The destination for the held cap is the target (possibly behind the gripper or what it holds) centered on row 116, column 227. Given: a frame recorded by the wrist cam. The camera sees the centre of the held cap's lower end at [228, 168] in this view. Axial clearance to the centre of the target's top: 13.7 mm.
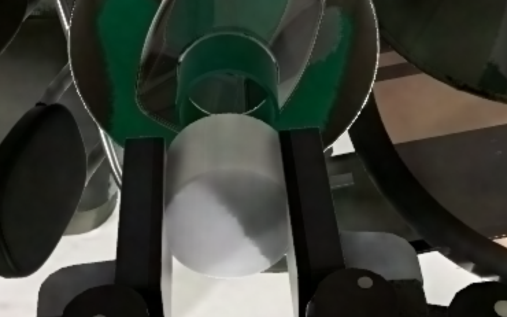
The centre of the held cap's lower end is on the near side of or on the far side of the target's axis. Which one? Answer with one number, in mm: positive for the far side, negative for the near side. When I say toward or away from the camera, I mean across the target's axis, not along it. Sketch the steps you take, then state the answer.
Leading end at [228, 168], target at [227, 116]
Gap along the axis ≈ 13.7 mm
Pushed straight on, it lands at [228, 130]
Its miss has a component of 14.6 px to the far side
Scale that way ≈ 4.5 px/mm
Offset = 14.6 / 4.5 = 3.2 mm
So: 3.2

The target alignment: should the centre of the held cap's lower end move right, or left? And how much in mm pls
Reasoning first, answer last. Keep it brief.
Leading end at [228, 168], target at [227, 116]
Gap along the axis ≈ 13.7 mm
Pushed straight on, it lands at [228, 130]
Its miss has a component of 1.1 px right
Scale that way ≈ 5.18 px/mm
Offset = 1.1 / 5.18 = 0.2 mm
So: Left, 0.2 mm

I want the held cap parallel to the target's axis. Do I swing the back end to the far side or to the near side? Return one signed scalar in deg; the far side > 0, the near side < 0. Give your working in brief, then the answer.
If it were straight, the held cap would be seen about 32° from end-on
It's seen about 33° from end-on
Its back end leans 33 - 32 = 1° to the far side, so its leading end points to the near side
So: -1

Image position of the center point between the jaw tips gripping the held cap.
[227, 170]

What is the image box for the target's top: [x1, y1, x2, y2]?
[174, 69, 279, 160]

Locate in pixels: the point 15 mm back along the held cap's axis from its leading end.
[229, 216]

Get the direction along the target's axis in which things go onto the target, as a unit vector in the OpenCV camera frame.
[-0.07, -0.49, 0.87]

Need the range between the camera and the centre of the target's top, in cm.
19.8 cm

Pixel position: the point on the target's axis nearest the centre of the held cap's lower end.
[227, 152]
